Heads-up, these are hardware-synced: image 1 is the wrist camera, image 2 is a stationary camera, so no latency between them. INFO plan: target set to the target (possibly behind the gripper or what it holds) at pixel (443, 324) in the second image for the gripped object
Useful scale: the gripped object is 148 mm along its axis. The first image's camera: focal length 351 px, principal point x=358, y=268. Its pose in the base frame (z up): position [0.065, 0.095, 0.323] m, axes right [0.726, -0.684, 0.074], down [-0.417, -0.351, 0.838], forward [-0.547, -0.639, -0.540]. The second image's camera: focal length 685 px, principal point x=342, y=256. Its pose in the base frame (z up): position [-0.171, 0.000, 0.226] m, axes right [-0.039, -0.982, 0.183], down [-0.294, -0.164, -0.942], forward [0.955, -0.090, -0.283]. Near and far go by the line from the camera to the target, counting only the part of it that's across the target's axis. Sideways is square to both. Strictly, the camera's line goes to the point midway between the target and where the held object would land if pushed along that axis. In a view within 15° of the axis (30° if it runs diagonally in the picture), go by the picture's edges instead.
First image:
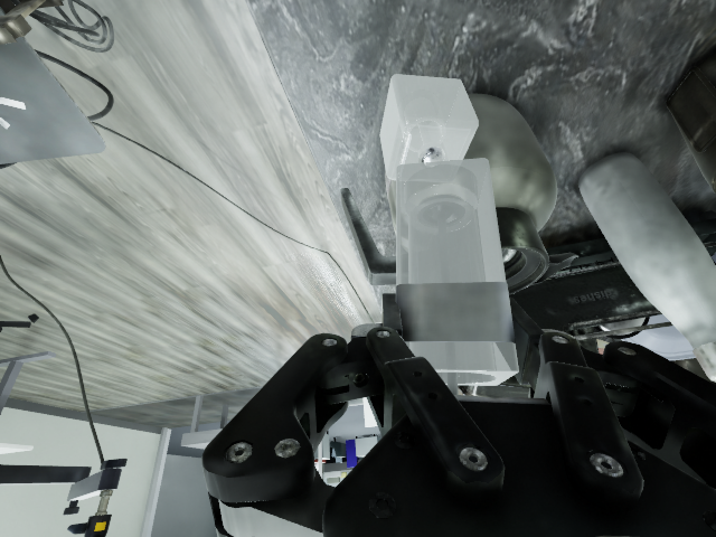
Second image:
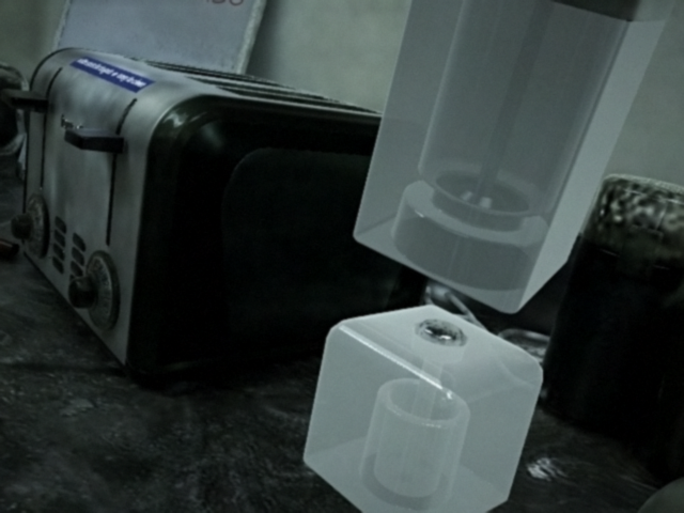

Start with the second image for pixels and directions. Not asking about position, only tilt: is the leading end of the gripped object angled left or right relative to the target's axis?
left
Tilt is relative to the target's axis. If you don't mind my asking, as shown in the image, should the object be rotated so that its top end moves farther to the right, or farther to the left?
Its top end should move 4.1° farther to the left.
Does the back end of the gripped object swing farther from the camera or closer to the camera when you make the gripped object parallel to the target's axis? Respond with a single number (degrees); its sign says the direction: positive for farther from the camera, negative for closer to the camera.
+9.7
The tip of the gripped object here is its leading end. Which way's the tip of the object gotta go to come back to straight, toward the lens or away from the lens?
Toward
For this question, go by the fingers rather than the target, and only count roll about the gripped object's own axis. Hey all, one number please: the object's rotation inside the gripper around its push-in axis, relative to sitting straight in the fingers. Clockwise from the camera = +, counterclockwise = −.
-6.9°
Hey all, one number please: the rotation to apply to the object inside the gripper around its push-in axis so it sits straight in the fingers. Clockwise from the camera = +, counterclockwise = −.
6.9°
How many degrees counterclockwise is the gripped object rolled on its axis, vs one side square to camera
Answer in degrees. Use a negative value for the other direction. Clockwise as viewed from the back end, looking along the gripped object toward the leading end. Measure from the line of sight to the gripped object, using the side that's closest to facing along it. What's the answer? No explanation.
-16.9
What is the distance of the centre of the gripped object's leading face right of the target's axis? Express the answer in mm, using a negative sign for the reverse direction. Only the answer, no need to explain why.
+1
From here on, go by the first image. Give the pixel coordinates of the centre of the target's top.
x=432, y=161
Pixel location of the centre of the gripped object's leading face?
x=439, y=188
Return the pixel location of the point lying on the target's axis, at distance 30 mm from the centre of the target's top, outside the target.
x=442, y=197
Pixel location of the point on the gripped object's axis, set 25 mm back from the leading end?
x=442, y=226
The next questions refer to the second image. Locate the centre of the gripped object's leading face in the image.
x=463, y=250
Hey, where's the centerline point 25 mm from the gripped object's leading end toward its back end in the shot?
x=491, y=166
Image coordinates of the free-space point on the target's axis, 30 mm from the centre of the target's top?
x=467, y=223
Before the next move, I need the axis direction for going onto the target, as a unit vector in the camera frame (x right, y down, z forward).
[-0.18, 0.94, 0.28]
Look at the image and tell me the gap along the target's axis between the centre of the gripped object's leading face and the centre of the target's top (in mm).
22
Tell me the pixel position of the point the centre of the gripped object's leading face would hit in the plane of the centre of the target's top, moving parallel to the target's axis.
x=444, y=325
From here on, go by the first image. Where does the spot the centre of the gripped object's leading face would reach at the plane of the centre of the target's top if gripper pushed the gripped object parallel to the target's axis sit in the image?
x=432, y=162
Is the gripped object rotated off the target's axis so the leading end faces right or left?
right
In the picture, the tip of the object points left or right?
right
